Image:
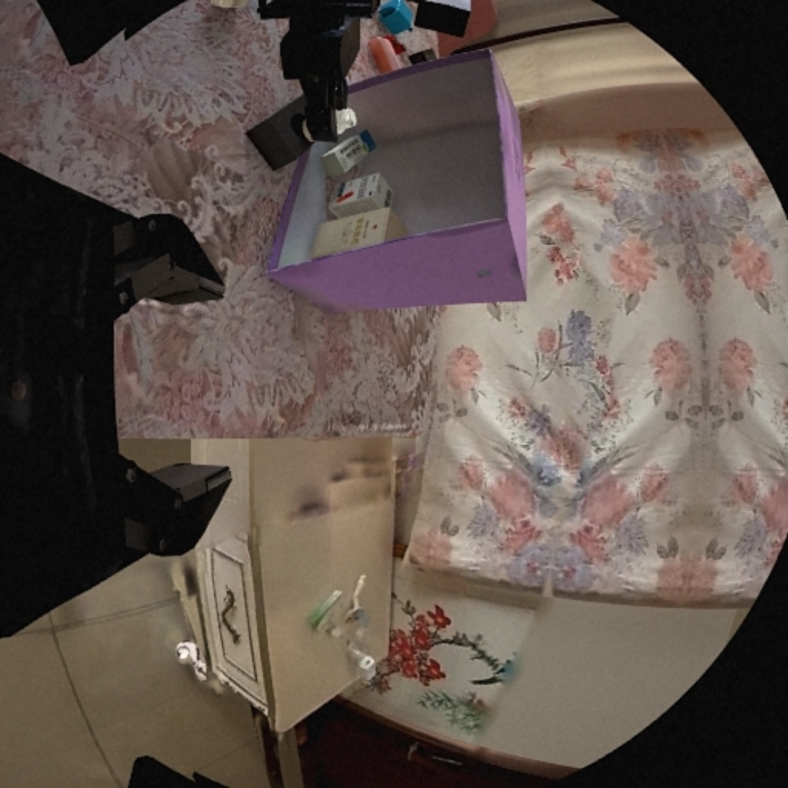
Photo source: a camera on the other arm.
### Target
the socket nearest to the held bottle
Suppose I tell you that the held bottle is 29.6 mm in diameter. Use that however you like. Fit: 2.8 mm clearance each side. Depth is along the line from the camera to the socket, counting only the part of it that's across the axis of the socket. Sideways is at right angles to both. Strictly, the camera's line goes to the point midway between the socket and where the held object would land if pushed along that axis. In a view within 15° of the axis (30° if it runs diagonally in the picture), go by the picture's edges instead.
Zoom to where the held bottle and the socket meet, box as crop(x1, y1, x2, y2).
crop(230, 40, 390, 200)
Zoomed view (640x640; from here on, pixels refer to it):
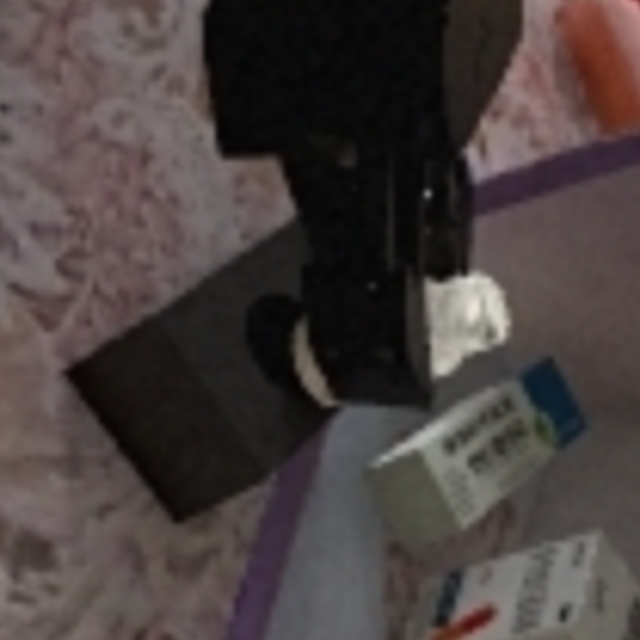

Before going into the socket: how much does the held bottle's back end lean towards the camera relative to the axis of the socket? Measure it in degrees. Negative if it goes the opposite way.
-4

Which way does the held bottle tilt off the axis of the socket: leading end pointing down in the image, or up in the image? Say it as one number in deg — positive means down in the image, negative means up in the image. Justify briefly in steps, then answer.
Leading end at (319, 362)
50 mm back along its center line: (472, 313)
If it were straight, that would be at (458, 295)
The difference has a component of 22.5 px down in the image
At about 3.47 px/mm, that's 22.5 / 3.47 = 6.5 mm
Its back end leans asin(6.5 / 50) = 7° that way, so its leading end points up in the image
Final answer: -7
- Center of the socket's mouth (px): (290, 345)
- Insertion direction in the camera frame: [-0.85, 0.00, 0.53]
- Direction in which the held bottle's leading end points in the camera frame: [-0.91, -0.04, 0.40]
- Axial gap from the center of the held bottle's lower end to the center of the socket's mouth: 3.4 mm
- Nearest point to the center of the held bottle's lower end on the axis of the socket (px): (298, 340)
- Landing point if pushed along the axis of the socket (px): (310, 366)
